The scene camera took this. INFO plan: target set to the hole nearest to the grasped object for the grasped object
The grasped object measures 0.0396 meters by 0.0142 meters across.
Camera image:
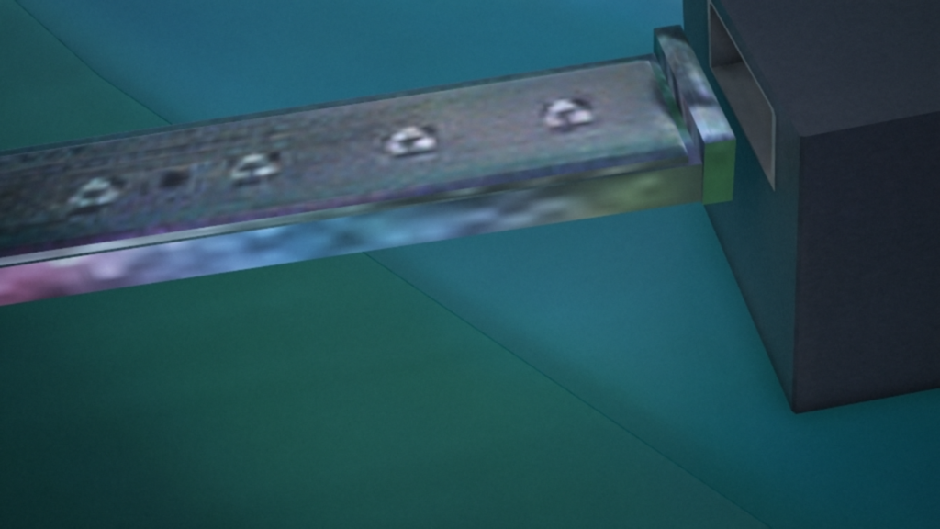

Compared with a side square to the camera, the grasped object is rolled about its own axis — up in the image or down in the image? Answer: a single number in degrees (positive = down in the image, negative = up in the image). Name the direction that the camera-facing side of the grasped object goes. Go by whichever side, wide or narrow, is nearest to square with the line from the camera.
35
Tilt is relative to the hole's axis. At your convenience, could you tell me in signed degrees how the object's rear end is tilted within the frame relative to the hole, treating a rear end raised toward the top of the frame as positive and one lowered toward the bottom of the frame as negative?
+2°
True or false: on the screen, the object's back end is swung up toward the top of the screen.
True
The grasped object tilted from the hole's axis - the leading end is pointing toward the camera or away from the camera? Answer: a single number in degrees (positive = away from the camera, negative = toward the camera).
2
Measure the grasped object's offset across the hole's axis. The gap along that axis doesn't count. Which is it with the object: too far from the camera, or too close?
Too far from the camera, 3.7 mm.
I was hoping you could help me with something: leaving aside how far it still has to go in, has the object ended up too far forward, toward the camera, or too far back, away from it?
back
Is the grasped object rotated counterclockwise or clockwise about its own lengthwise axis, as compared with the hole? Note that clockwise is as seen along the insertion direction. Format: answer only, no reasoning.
Clockwise
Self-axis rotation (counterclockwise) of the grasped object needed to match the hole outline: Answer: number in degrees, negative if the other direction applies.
2
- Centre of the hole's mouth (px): [738, 87]
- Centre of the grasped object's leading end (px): [705, 106]
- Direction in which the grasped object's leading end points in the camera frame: [0.99, -0.15, 0.00]
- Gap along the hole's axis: 5.9 mm
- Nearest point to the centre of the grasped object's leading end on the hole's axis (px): [707, 93]
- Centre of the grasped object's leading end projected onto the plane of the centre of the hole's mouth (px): [736, 100]
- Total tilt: 3 deg
